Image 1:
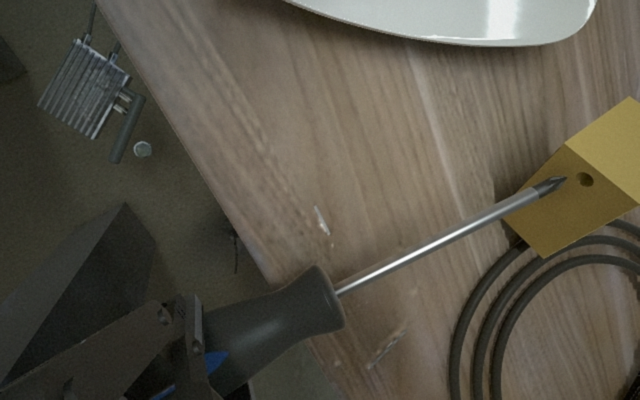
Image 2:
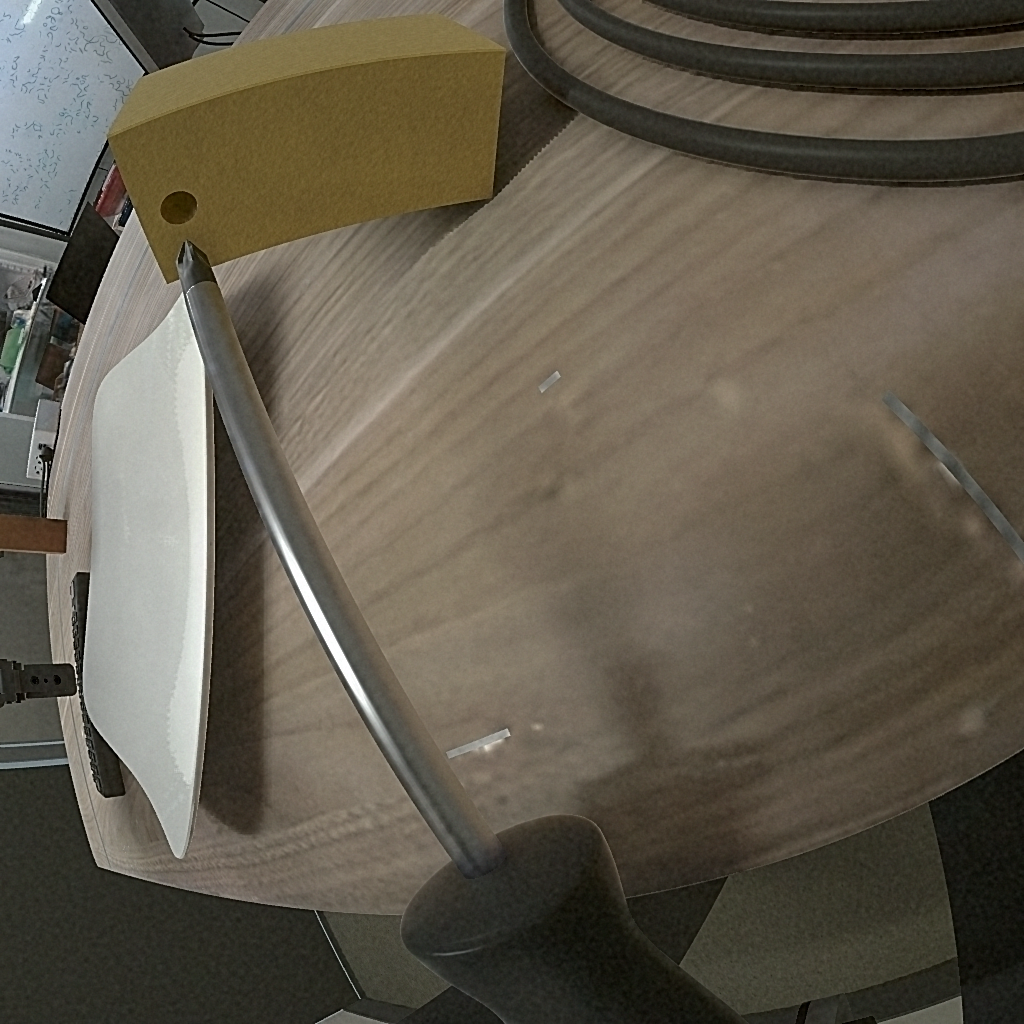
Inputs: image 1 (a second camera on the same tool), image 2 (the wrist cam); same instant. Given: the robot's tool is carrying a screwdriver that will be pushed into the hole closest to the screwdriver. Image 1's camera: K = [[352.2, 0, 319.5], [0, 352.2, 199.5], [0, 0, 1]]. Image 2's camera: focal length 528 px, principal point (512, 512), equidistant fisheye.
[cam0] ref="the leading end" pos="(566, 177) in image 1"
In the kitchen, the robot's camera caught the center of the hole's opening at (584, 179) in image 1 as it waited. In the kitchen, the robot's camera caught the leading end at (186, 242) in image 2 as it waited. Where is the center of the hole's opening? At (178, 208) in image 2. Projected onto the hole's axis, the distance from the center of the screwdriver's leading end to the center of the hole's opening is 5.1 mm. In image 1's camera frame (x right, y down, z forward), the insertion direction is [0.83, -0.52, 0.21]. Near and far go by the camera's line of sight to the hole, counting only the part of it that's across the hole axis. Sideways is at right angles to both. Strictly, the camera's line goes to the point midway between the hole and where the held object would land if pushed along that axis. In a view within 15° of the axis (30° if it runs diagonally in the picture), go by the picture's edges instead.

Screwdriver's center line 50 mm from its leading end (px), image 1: (458, 231)
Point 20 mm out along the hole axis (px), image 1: (551, 204)
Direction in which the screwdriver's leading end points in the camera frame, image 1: [0.89, -0.45, 0.00]
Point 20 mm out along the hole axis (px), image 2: (173, 266)
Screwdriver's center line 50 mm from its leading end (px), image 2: (268, 471)
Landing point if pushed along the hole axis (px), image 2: (187, 228)
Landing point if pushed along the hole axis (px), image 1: (574, 171)
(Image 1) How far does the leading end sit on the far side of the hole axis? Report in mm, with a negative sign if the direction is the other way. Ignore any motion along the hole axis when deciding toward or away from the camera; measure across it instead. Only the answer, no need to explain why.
0
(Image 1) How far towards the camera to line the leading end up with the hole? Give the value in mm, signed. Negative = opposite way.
0
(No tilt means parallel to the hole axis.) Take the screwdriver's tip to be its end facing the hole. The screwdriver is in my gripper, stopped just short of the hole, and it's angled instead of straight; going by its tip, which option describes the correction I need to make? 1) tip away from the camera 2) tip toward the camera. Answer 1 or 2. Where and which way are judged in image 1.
1
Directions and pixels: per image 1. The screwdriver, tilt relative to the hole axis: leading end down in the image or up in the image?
Down
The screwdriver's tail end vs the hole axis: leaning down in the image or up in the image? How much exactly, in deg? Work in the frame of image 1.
Up, 10 deg
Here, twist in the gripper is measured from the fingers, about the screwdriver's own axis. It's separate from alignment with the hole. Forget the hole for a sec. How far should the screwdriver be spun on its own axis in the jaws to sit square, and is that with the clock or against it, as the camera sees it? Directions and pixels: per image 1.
19 degrees against the clock
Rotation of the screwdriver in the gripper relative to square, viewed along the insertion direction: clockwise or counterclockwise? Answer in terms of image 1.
Clockwise
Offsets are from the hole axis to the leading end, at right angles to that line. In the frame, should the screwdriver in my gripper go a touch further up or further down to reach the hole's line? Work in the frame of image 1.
down
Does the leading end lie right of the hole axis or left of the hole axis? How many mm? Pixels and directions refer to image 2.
Right, 2 mm
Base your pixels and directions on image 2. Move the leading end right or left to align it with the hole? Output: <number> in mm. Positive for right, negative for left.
-2
